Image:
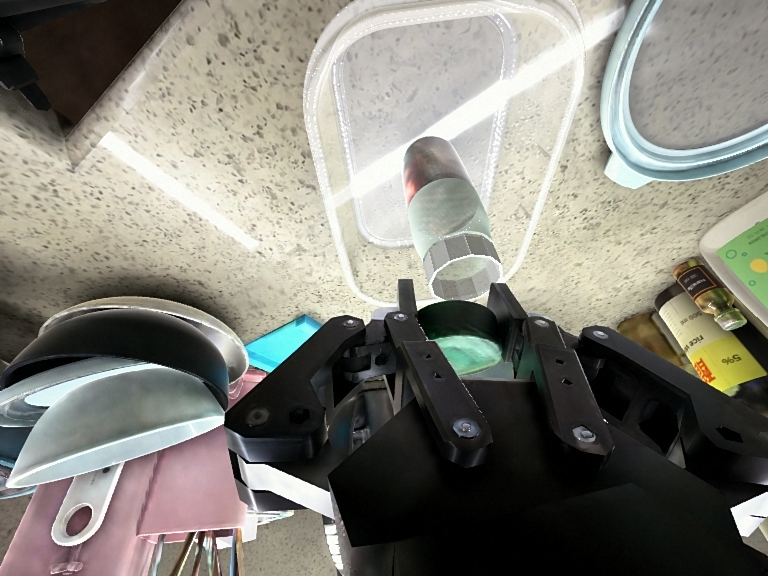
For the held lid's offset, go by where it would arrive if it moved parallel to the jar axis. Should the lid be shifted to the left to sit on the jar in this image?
No
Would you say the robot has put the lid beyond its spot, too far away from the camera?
Yes
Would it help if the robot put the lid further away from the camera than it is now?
No
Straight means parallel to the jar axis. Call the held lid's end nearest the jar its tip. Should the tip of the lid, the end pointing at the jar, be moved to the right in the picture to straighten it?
No
